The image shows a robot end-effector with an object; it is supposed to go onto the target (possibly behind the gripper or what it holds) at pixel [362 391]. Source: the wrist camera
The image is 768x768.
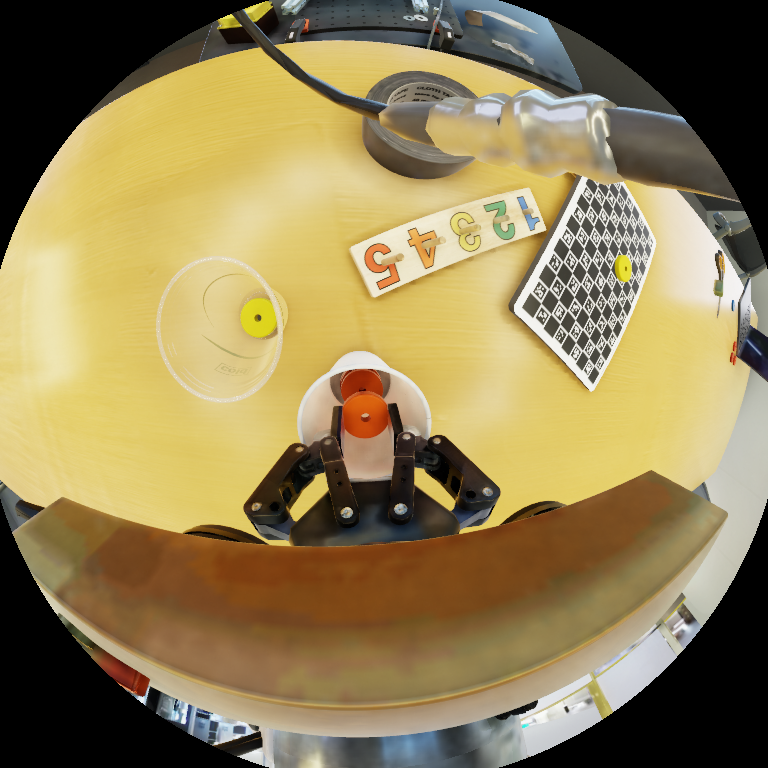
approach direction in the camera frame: [-0.11, -0.32, 0.94]
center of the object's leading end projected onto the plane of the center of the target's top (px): (363, 398)
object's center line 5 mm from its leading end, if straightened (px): (365, 415)
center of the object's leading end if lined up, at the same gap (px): (363, 405)
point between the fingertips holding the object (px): (365, 413)

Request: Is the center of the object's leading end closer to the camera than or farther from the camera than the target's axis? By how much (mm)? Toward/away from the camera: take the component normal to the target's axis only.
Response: 6.9 mm farther

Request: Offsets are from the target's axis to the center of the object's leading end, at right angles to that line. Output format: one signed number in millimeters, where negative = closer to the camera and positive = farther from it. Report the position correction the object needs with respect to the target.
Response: -6.9
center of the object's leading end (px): (364, 412)
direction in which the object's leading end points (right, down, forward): [-0.13, -0.31, 0.94]
